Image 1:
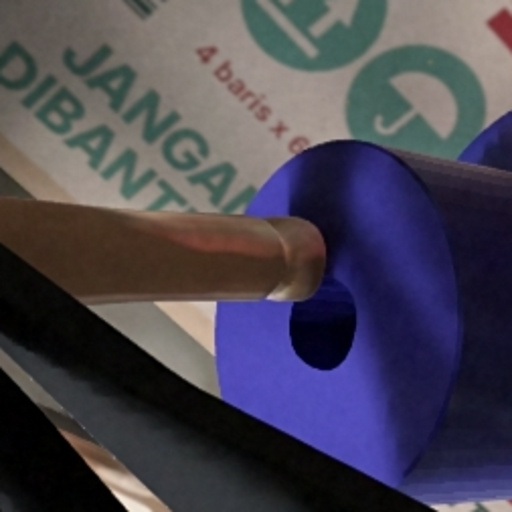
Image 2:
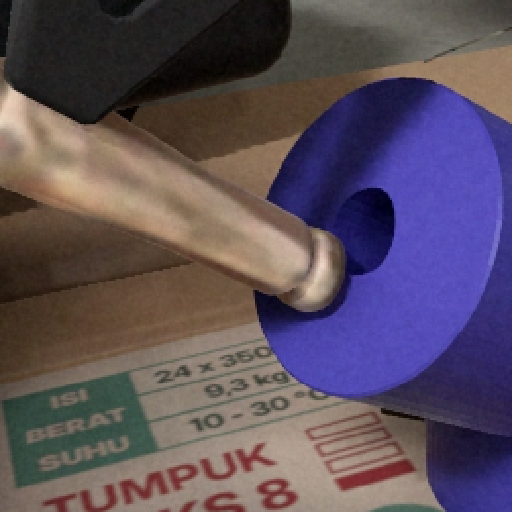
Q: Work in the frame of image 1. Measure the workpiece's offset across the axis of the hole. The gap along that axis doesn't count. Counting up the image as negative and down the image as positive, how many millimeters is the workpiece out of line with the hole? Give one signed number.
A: -9.9 mm

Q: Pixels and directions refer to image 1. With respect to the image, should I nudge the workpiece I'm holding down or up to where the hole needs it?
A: down

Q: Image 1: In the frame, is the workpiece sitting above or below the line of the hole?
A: Above

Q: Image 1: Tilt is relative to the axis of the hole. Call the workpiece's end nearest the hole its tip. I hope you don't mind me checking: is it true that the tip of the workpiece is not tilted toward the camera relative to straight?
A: Yes

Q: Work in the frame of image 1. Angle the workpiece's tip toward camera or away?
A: toward

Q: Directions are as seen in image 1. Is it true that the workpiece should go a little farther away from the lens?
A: No

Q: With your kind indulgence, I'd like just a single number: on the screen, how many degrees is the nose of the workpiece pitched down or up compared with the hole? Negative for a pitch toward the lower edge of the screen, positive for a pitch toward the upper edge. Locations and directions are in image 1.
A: +4°
